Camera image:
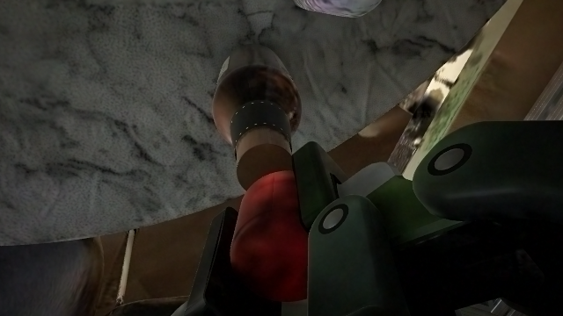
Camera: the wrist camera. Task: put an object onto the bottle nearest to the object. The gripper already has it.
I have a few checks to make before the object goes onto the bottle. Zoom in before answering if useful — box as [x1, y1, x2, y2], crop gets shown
[160, 80, 390, 310]
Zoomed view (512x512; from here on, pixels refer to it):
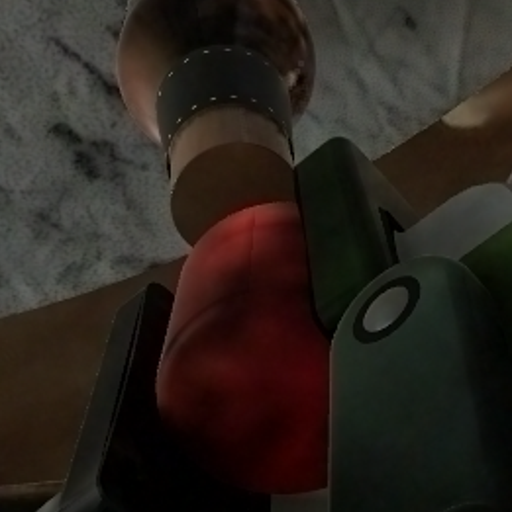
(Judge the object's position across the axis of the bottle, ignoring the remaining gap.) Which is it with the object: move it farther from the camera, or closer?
Move it farther from the camera, 2.9 mm.
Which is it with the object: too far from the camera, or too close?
Too close to the camera, 2.9 mm.
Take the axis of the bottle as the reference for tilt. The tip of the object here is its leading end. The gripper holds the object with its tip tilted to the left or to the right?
The tip is tilted to the right.
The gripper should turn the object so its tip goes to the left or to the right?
So the tip goes to the left.
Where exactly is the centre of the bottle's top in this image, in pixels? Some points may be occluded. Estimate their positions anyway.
[236, 204]
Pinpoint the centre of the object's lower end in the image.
[284, 296]
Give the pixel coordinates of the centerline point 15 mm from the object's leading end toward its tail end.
[288, 373]
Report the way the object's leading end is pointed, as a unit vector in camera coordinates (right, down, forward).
[-0.01, -0.41, 0.91]
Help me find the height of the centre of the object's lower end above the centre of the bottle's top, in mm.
33.9 mm
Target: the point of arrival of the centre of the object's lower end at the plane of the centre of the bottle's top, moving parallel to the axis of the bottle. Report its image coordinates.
[260, 183]
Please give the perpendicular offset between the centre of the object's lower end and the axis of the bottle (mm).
5.1 mm
